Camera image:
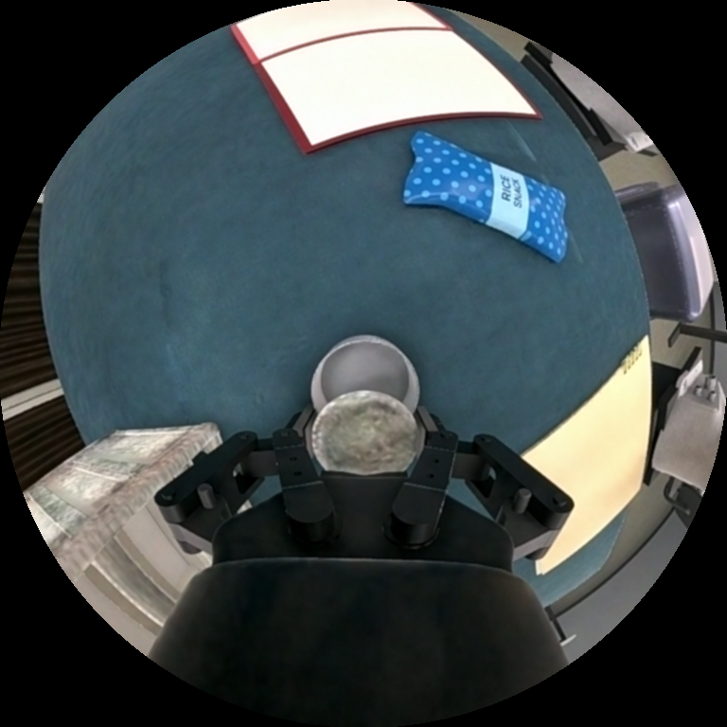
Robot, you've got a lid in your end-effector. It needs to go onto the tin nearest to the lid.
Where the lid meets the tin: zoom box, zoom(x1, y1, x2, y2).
zoom(190, 260, 490, 560)
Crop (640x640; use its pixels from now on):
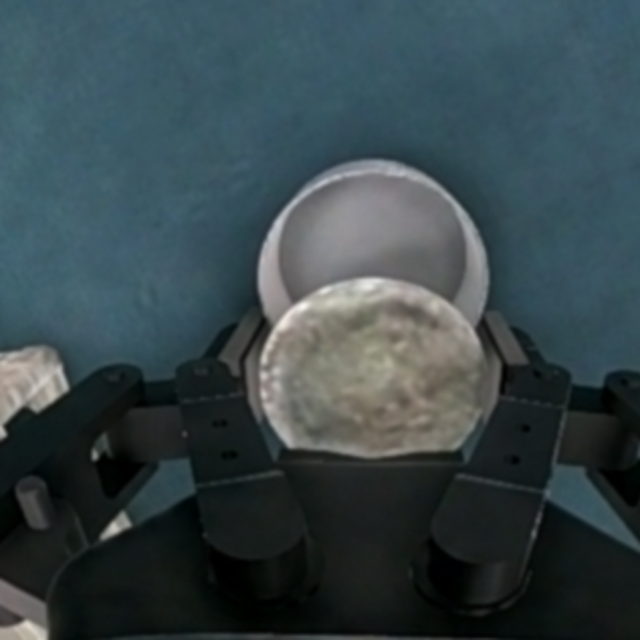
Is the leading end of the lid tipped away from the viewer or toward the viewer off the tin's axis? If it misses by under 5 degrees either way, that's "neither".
neither
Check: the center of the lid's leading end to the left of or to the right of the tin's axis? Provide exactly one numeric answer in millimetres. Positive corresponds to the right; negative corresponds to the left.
-0.6
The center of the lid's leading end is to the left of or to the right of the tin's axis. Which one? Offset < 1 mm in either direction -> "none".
none
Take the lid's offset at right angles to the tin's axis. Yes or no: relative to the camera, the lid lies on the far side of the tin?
Yes
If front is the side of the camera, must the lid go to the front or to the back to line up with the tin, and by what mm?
To the front, 26.2 mm.
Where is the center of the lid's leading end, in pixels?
[373, 385]
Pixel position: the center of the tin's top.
[373, 285]
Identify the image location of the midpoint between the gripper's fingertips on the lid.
[374, 345]
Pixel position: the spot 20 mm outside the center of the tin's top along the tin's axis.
[374, 316]
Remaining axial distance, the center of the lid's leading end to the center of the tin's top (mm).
3.1 mm
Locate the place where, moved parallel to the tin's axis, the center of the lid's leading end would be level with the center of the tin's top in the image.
[373, 379]
